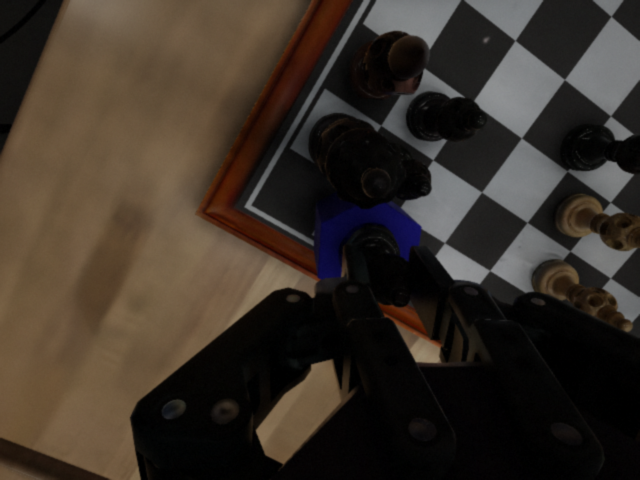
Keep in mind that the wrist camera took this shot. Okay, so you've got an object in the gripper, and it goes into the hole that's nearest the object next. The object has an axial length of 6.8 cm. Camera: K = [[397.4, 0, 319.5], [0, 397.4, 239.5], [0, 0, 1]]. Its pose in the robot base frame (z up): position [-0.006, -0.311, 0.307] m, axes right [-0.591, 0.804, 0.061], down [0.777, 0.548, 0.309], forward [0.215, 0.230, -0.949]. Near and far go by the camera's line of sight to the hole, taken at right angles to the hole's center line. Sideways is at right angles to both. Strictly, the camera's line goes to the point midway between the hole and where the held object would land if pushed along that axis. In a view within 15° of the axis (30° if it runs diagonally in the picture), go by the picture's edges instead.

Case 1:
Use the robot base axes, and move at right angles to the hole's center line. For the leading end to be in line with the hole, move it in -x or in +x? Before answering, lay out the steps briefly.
Move right ≈ -1.1 mm, along [-0.90, 0.43, 0.00]
Move away from the camera ≈ 0.7 mm, along [0.43, 0.90, 0.00]
x: -1.1 × -0.9 + 0.7 × 0.43 = 1.3 mm
=> +x
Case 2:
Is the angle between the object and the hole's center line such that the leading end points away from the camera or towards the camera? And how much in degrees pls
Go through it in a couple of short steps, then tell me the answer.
If it were straight, the object would be seen about 23° from end-on
It's seen about 15° from end-on
Its tail end leans 23 - 15 = 8° towards the camera, so its leading end points away from the camera
=> Away, 8 deg
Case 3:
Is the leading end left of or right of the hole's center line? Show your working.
Leading end at (372, 253), hole at (369, 252)
Gap along the axis ≈ 4.6 mm
Pushed straight in, it lands at (370, 250)
Its miss has a component of 2.0 px right
Scale that way ≈ 1.91 px/mm
Offset = 2.0 / 1.91 = 1.0 mm
=> Right
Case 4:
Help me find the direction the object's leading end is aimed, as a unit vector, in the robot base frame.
[0.07, 0.11, -0.99]
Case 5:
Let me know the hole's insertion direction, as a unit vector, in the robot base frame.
[0.00, 0.00, -1.00]
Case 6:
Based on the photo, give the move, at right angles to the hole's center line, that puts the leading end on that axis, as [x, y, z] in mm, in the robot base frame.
[1.2, 0.1, 0.0]
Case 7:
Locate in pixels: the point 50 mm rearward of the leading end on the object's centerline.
(390, 282)
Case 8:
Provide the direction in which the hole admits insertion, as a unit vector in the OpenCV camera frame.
[-0.06, -0.31, 0.95]
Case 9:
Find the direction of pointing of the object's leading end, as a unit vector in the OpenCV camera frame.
[-0.02, -0.19, 0.98]
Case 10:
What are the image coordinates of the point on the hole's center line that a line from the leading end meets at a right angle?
(370, 255)
